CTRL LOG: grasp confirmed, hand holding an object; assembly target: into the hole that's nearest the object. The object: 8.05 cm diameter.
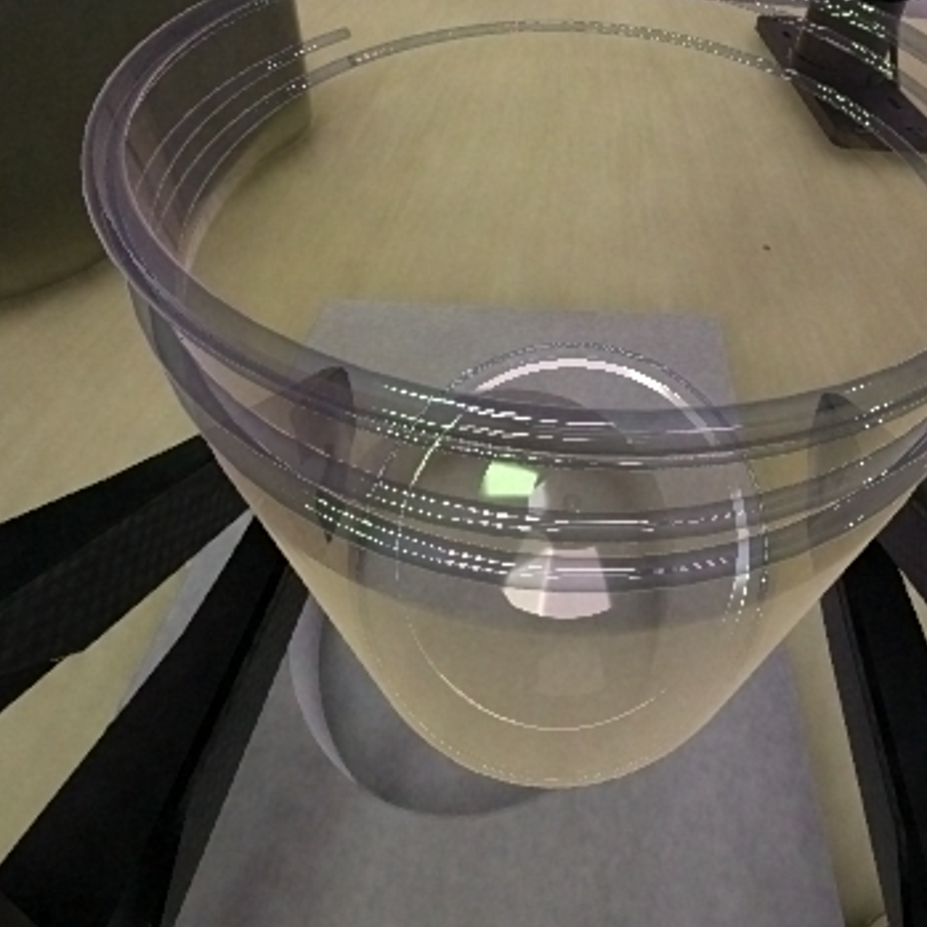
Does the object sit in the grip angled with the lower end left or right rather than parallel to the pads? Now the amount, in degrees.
Left, 2°

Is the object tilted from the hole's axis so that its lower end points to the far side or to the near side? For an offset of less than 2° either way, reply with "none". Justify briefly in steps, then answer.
If it were straight, the object would be seen about 24° from end-on
It's seen about 23° from end-on
Its tail end leans 24 - 23 = 1° to the near side, so its lower end points to the far side
So: none

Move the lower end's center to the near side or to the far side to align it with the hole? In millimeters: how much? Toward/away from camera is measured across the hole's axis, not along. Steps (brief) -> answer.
Lower end at (571, 510), hole at (494, 548)
Gap along the axis ≈ 20.7 mm
Pushed straight in, it lands at (567, 552)
Its miss has a component of 11.1 px to the near side
Scale that way ≈ 4.84 px/mm
Offset = 11.1 / 4.84 = 2.3 mm
So: Far side, 2.3 mm

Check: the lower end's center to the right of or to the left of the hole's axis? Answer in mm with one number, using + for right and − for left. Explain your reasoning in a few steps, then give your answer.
Lower end at (571, 510), hole at (494, 548)
Gap along the axis ≈ 20.7 mm
Pushed straight in, it lands at (567, 552)
Its miss has a component of 72.8 px right
Scale that way ≈ 4.52 px/mm
Offset = 72.8 / 4.52 = 16.1 mm
So: 16.1
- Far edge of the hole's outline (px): (502, 389)
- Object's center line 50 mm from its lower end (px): (583, 364)
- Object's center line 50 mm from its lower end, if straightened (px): (585, 359)
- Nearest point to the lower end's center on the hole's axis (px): (490, 506)
